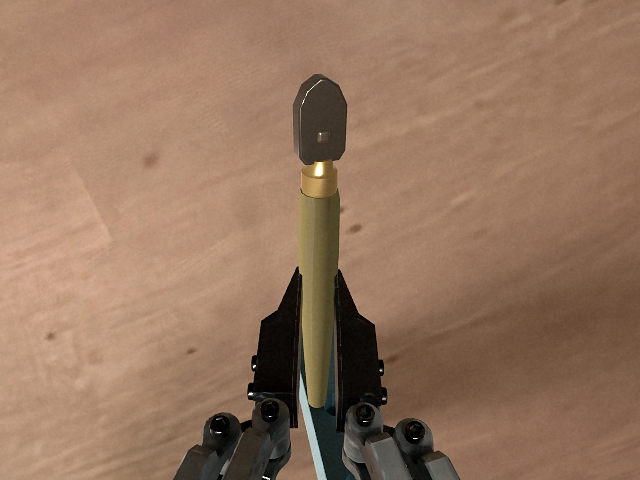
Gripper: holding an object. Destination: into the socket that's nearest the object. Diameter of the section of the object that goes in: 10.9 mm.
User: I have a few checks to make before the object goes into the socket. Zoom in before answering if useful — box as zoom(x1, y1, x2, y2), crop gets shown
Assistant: zoom(270, 350, 380, 460)
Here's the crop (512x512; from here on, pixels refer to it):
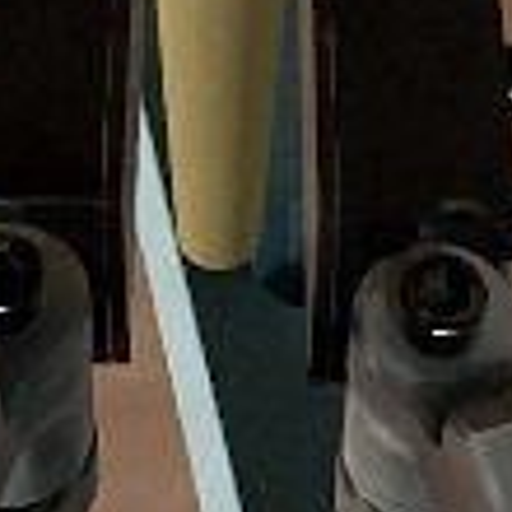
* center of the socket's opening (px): (313, 251)
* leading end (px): (219, 233)
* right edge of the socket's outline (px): (377, 252)
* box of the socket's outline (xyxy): [249, 195, 376, 310]
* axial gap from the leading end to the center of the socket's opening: 0.04 cm
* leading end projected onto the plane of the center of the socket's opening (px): (219, 235)
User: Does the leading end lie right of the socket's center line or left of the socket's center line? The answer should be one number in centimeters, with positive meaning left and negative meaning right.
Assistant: 0.96
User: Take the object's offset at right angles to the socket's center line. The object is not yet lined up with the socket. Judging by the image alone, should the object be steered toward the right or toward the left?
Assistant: Toward the right
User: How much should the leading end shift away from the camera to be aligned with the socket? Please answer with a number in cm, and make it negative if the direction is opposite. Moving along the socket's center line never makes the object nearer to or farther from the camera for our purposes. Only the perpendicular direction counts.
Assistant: -0.16
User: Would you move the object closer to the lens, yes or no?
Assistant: Yes
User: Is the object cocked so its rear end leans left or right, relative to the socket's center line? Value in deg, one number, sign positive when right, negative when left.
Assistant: 0.8
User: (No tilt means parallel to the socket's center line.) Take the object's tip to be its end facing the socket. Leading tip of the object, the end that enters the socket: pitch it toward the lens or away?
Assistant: Away
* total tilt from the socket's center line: 4.0°
